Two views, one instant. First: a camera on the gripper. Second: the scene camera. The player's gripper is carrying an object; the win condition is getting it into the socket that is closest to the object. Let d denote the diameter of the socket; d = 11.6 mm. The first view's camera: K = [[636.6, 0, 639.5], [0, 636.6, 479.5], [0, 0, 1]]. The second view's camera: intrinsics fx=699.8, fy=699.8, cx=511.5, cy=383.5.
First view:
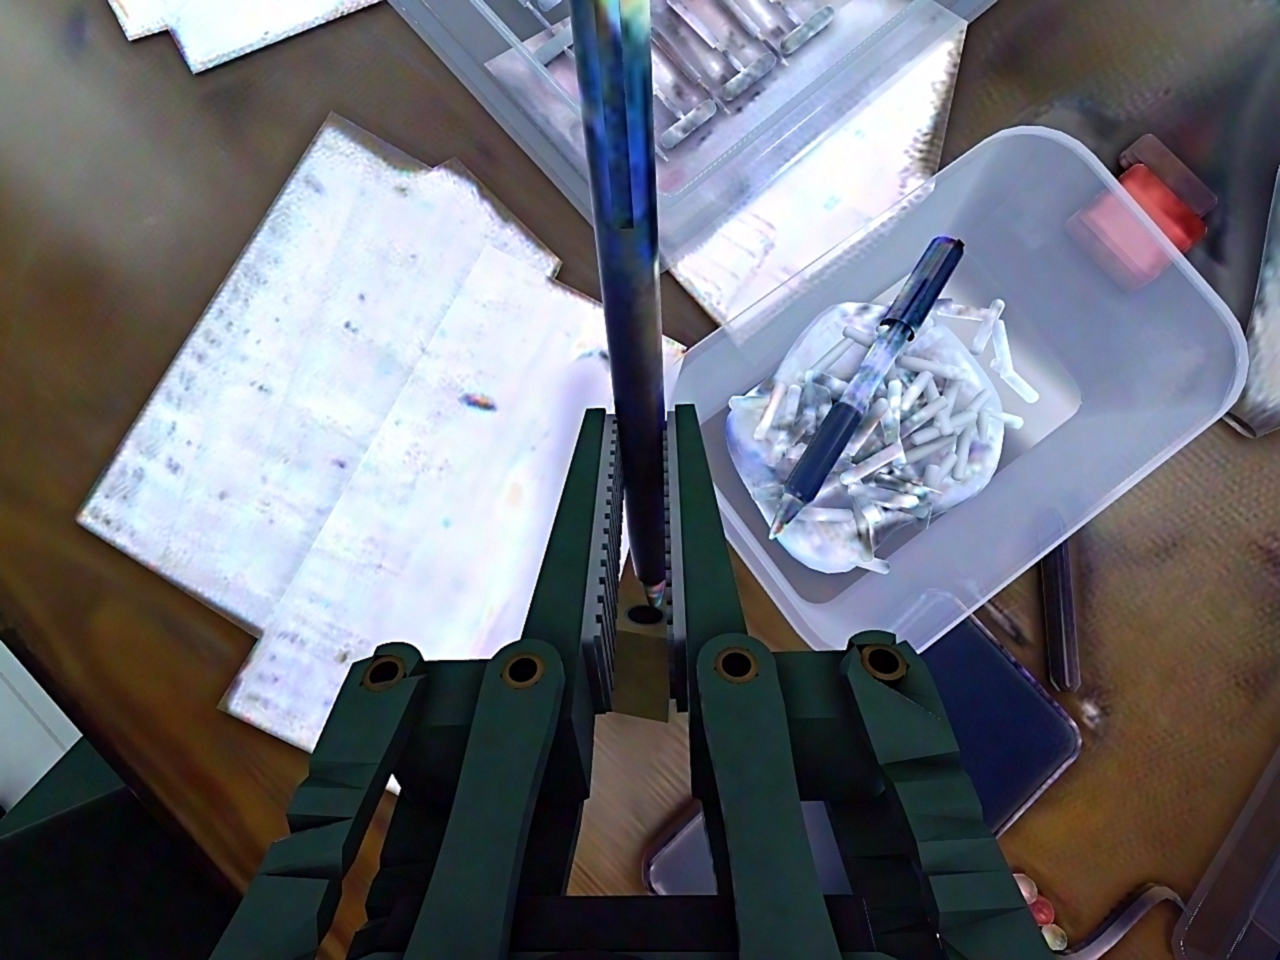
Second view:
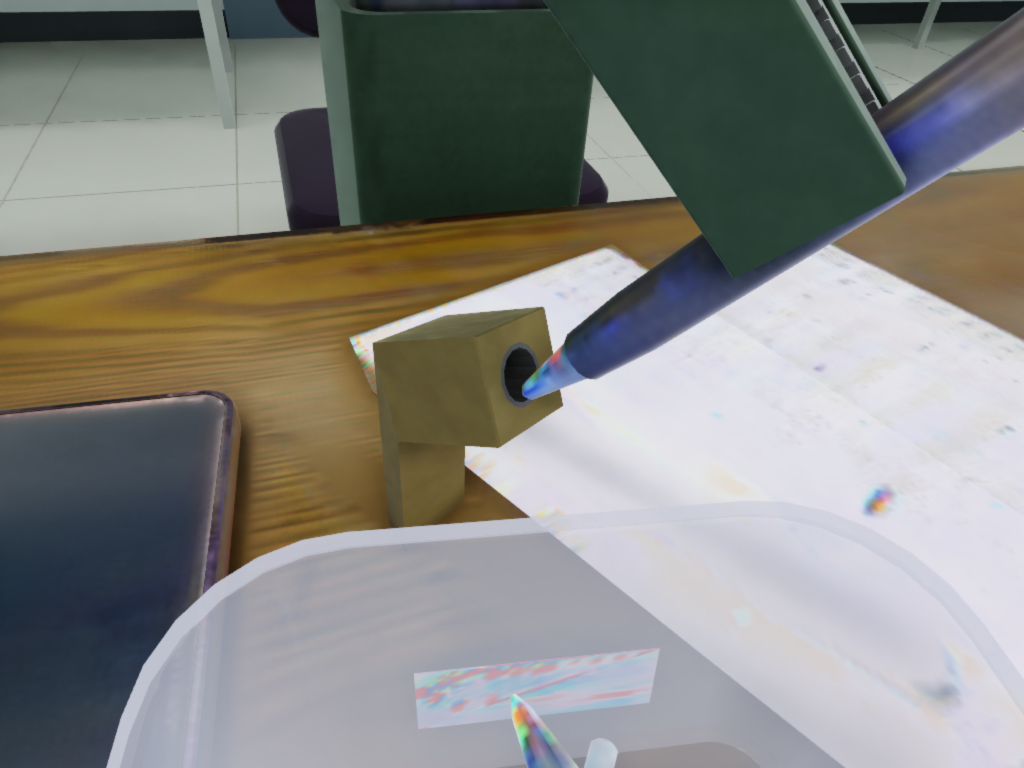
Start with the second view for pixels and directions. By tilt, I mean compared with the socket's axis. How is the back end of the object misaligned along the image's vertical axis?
Tilted up

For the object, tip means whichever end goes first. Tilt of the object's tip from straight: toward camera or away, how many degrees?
Away, 10°

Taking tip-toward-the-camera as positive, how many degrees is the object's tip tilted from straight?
-10 degrees
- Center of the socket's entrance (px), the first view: (645, 614)
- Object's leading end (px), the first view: (654, 606)
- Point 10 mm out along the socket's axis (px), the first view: (646, 586)
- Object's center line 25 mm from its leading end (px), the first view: (651, 557)
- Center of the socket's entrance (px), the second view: (521, 375)
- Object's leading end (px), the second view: (523, 394)
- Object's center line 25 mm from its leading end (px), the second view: (609, 338)
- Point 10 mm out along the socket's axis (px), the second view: (560, 374)
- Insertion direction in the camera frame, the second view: [-0.79, 0.01, 0.61]
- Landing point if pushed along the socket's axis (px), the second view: (518, 394)
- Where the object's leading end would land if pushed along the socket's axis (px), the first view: (654, 610)

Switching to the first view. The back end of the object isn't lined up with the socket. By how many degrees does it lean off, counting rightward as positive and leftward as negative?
-5°

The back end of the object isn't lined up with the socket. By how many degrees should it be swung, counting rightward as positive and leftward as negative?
+5°
